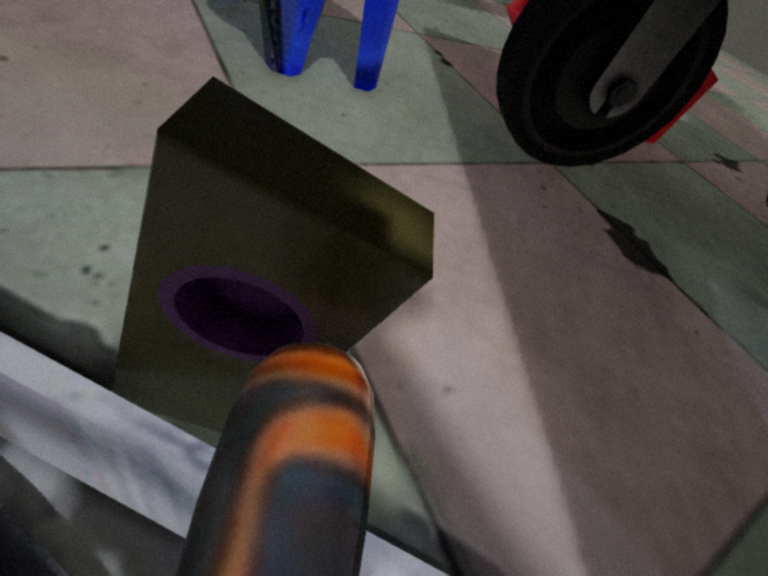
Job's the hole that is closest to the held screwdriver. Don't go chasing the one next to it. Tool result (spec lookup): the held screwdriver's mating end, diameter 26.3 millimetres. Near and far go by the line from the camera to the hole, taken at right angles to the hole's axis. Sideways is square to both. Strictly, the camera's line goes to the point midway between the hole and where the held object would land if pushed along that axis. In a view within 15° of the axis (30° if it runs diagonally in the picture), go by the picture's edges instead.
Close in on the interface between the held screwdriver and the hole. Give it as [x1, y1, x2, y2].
[100, 116, 560, 576]
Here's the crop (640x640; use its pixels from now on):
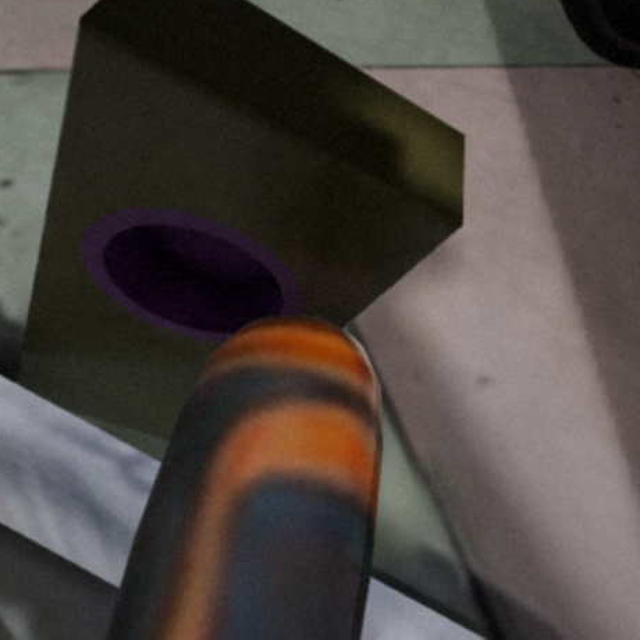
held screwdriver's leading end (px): (305,336)
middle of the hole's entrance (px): (195,285)
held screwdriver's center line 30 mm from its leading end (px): (259,541)
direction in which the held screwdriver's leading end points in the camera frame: [0.06, -0.69, 0.72]
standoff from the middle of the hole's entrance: 4.4 mm
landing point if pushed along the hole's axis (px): (310,313)
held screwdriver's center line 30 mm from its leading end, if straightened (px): (253,546)
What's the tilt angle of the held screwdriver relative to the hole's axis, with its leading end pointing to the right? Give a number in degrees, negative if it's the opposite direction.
-0.5
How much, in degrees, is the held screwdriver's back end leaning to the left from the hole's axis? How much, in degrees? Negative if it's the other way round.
-0.5
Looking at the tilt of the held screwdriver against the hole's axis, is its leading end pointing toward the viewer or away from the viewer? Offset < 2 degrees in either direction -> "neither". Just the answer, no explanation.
away
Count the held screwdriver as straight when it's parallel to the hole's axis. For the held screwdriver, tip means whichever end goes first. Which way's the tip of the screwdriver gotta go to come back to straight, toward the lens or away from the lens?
Toward
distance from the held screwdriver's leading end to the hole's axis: 19.1 mm
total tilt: 5.1 degrees
